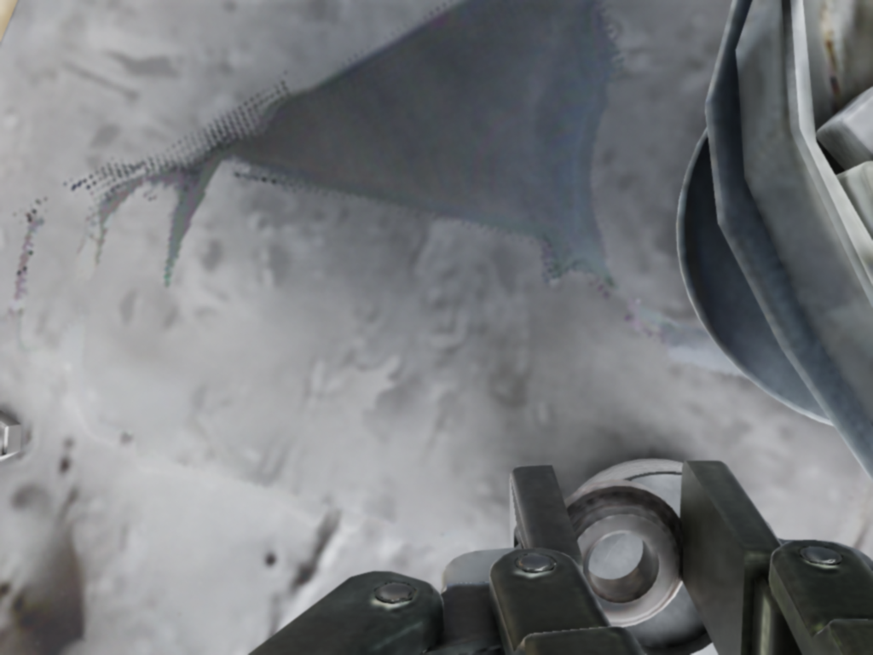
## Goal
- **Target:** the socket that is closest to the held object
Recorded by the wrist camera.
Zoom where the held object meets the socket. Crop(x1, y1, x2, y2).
crop(320, 195, 780, 655)
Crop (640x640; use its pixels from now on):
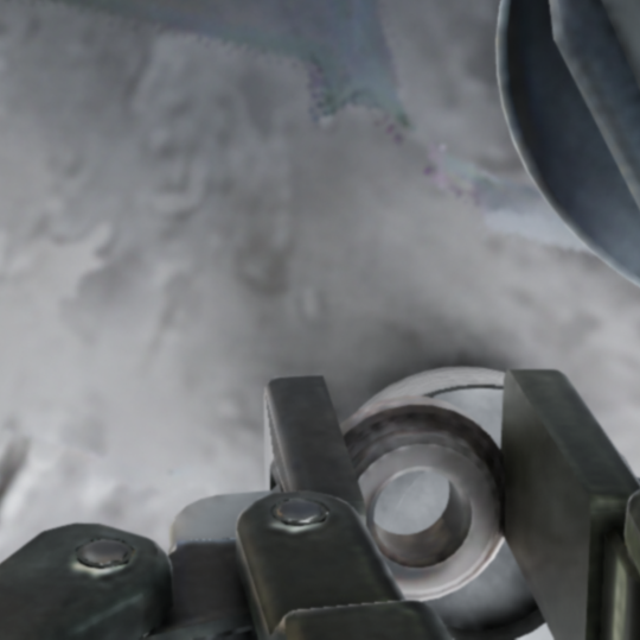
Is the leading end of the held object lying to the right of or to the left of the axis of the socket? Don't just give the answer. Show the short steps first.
Leading end at (405, 490), socket at (484, 547)
Gap along the axis ≈ 9.1 mm
Pushed straight in, it lands at (399, 476)
Its miss has a component of 84.3 px left
Scale that way ≈ 7.51 px/mm
Offset = 84.3 / 7.51 = 11.2 mm
Answer: Left
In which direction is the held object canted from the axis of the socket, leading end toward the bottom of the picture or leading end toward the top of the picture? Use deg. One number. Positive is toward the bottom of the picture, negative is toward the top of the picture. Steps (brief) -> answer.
Leading end at (405, 490)
10 mm back along its center line: (420, 516)
If it were straight, that would be at (412, 508)
The difference has a component of 8.1 px toward the bottom of the picture
At about 8.28 px/mm, that's 8.1 / 8.28 = 1.0 mm
Its tail end leans asin(1.0 / 10) = 6° that way, so its leading end points toward the top of the picture
Answer: -6
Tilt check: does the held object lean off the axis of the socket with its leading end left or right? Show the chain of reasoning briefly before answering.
Leading end at (405, 490)
10 mm back along its center line: (420, 516)
If it were straight, that would be at (412, 508)
The difference has a component of 7.7 px right
At about 8.35 px/mm, that's 7.7 / 8.35 = 0.9 mm
Its tail end leans asin(0.9 / 10) = 5° that way, so its leading end points left
Answer: Left
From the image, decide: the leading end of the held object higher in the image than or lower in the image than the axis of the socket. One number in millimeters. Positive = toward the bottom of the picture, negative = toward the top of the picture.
-9.3
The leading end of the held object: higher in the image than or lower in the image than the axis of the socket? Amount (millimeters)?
Higher, 9.3 mm
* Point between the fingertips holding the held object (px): (410, 444)
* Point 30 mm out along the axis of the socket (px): (522, 615)
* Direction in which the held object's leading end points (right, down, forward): [0.00, -0.08, 1.00]
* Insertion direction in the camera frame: [0.09, 0.01, 1.00]
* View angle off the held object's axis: 20°
